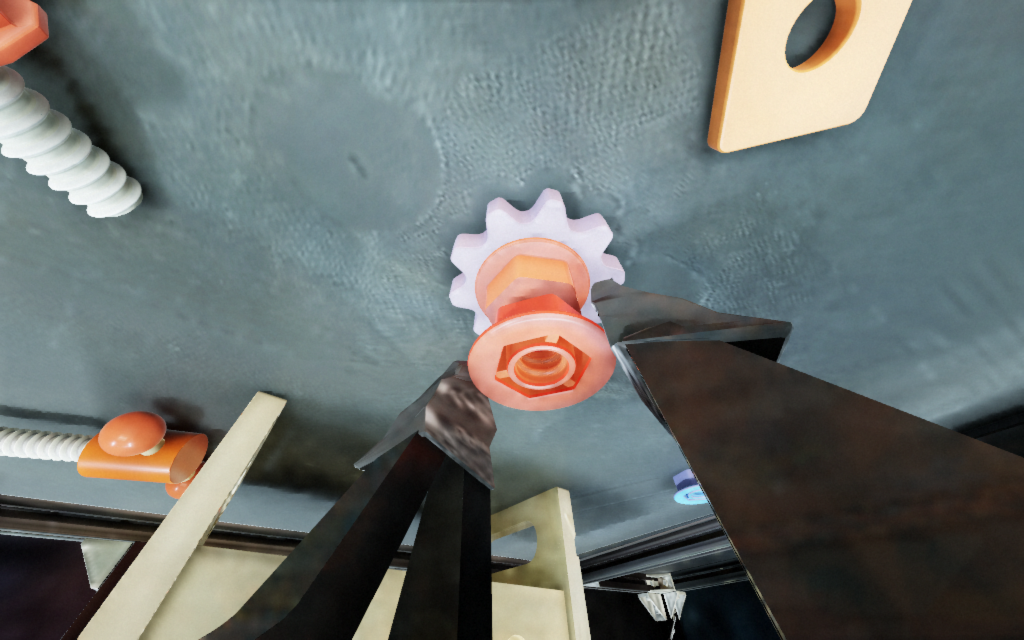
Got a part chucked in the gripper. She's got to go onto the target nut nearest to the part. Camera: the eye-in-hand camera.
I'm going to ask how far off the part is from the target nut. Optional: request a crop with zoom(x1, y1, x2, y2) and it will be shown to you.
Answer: zoom(420, 230, 620, 430)
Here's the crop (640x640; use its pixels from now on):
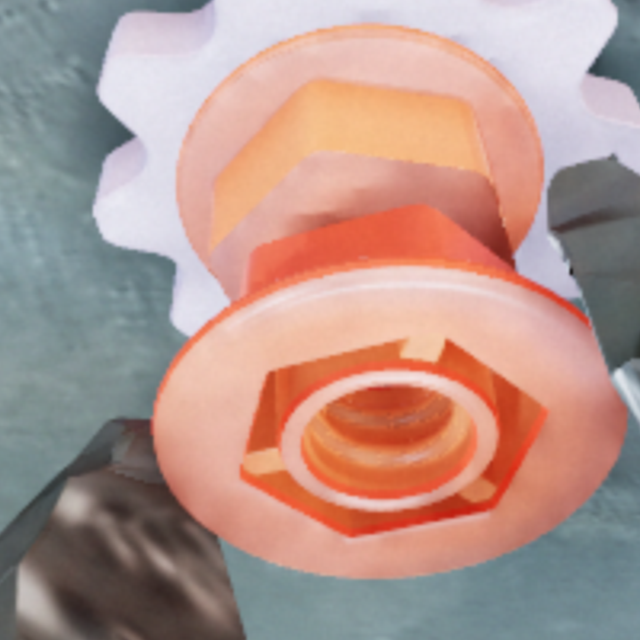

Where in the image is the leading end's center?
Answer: x=377, y=331

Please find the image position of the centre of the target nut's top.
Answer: x=367, y=276

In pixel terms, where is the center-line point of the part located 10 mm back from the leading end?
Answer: x=386, y=422

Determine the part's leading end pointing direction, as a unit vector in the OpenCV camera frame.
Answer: [-0.01, -0.66, 0.75]

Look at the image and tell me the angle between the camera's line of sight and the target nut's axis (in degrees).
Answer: 41 degrees

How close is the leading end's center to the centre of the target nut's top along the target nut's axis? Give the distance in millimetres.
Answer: 4.4 mm

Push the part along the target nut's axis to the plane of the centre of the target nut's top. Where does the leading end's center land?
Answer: x=373, y=296

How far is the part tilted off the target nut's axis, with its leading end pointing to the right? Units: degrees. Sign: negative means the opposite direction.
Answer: 0

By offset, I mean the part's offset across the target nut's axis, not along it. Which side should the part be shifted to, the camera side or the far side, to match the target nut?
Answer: The camera side, 2.4 mm.

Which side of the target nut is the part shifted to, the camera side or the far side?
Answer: The far side, 2.4 mm.

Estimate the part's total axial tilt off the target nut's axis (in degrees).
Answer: 1 degree
